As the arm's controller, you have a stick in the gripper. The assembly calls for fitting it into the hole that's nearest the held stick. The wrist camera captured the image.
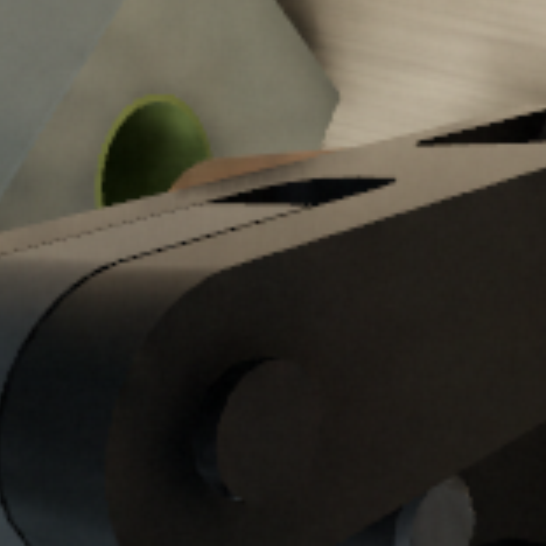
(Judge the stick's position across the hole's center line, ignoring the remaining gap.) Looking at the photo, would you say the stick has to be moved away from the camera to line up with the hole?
No
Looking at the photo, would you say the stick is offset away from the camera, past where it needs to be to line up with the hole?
Yes
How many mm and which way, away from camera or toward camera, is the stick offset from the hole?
5.6 mm away from the camera.
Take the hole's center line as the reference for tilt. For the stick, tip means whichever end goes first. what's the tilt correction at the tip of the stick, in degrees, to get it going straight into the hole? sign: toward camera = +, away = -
+12°
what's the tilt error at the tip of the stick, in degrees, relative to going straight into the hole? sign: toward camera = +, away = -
-12°
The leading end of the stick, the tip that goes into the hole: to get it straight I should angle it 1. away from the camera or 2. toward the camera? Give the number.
2
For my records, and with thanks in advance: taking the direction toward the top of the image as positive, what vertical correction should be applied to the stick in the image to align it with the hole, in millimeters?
+8.6 mm
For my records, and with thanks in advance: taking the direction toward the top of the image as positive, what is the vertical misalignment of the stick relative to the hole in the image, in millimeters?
-8.6 mm
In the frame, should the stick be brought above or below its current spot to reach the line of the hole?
Above
